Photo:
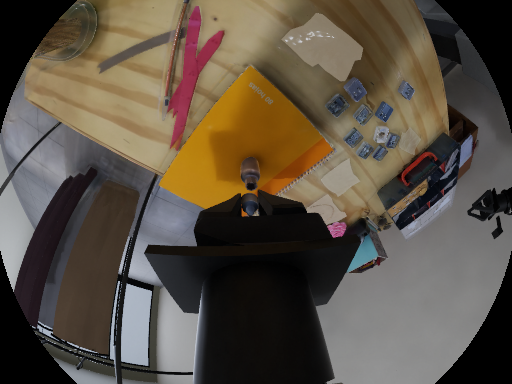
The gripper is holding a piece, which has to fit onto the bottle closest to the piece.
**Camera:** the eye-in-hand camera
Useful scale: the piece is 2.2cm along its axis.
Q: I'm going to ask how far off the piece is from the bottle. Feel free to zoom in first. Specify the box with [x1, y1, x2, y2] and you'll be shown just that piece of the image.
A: [200, 140, 300, 240]
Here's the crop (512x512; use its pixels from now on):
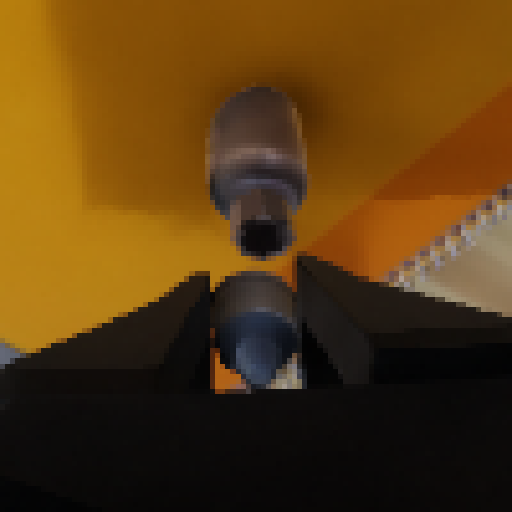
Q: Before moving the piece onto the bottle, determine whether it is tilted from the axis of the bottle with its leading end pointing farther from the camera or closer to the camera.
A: farther
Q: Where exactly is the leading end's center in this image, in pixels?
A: (251, 304)
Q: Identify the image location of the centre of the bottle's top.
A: (263, 238)
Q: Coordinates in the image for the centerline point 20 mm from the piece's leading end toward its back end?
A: (257, 371)
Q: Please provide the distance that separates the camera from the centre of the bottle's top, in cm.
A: 18.7 cm
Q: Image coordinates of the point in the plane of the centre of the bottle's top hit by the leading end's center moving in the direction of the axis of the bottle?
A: (246, 249)
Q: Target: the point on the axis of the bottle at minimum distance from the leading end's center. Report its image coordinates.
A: (269, 293)
